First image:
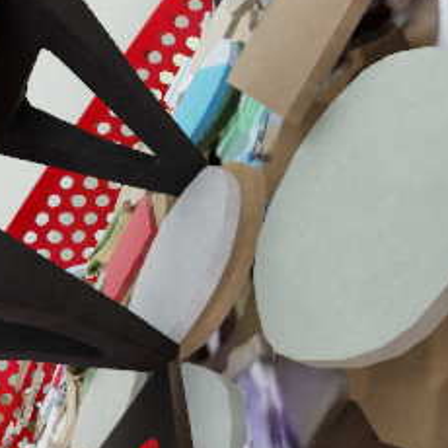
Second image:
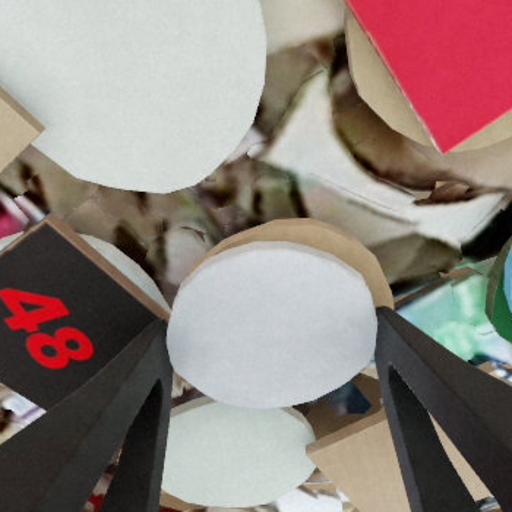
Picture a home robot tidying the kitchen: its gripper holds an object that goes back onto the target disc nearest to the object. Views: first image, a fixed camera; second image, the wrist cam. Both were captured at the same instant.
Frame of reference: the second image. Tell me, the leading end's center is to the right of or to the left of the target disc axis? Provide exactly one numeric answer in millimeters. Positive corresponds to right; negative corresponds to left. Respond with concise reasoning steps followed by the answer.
Leading end at [272, 331], target disc at [284, 322]
Gap along the axis ≈ 2.2 mm
Pushed straight on, it lands at [271, 325]
Its miss has a component of 12.5 px left
Scale that way ≈ 3.76 px/mm
Offset = 12.5 / 3.76 = 3.3 mm
Answer: -3.3

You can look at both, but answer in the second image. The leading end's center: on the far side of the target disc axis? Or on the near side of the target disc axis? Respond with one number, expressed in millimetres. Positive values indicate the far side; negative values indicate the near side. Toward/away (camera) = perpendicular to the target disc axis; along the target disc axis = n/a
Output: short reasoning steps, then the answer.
The second image: leading end at [272, 331], target disc at [284, 322]
The first image: leading end at [185, 261], target disc at [193, 256]
Let g be the gap along the axis, d the offset away from the second image's camera, and s the offset to the right in the second image
s ≈ -3.3 mm
In the second image it looks 1.7 mm out along the axis: 0.65 g + 0.76 d + 0.02 s = 1.7
In the first image it looks 1.3 mm out along the axis: 0.95 g - 0.25 d + 0.21 s = 1.3
Solving: g = 2.2 mm, d = 0.4 mm
Answer: 0.4
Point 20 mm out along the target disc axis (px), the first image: [127, 225]
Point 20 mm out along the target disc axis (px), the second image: [291, 380]
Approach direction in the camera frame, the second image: [-0.04, -0.51, 0.86]
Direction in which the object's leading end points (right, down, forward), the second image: [-0.05, -0.52, 0.85]
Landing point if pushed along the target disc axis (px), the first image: [192, 265]

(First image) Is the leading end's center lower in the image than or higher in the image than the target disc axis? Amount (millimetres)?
2.3 mm lower

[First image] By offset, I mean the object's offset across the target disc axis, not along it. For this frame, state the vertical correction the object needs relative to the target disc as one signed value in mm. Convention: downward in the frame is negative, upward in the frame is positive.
+2.3 mm

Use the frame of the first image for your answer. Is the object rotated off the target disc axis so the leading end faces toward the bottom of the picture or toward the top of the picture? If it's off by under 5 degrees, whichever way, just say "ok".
ok
